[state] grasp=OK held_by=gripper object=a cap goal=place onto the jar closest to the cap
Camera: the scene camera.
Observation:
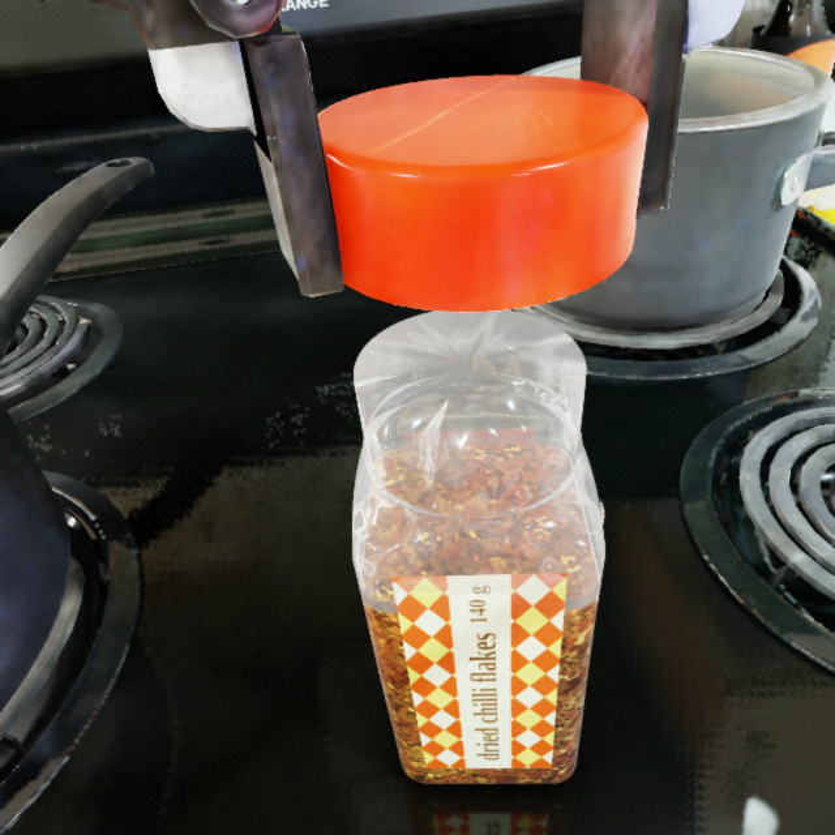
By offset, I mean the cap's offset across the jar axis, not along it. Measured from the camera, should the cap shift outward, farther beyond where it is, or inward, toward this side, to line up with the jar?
Outward

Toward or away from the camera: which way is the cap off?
Toward the camera

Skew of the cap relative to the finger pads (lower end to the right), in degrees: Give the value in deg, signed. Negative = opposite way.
-1

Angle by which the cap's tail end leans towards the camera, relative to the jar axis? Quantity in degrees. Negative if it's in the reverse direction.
+1
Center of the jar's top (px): [468, 363]
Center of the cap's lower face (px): [475, 238]
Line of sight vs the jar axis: 56°
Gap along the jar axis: 30.6 mm
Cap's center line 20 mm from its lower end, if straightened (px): [472, 123]
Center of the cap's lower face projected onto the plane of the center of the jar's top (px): [478, 375]
